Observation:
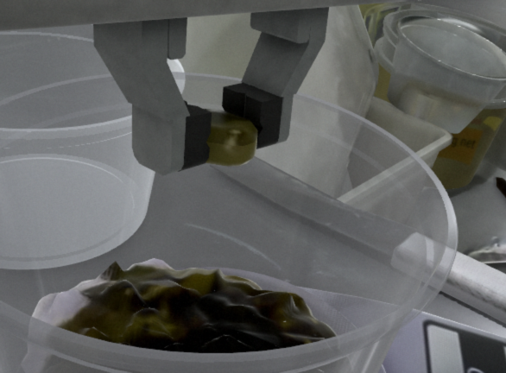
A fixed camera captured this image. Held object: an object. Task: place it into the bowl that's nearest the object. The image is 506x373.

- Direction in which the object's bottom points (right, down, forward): [-0.12, 0.91, 0.40]
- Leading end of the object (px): (214, 151)
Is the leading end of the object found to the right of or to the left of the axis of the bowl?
Right
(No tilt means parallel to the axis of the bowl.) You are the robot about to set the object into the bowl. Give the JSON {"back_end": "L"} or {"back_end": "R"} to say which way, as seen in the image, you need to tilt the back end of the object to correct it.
{"back_end": "R"}
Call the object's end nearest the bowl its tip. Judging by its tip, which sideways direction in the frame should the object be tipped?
Left
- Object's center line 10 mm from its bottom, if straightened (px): (217, 123)
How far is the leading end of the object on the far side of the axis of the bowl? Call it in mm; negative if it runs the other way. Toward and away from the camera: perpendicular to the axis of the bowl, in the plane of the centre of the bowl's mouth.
8.3
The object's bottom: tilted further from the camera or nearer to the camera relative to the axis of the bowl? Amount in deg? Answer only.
Nearer, 7.4°
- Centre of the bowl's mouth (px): (208, 173)
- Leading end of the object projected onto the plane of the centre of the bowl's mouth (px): (214, 160)
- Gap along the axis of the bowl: 3.2 mm
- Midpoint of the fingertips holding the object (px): (214, 155)
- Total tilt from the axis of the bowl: 7.7°
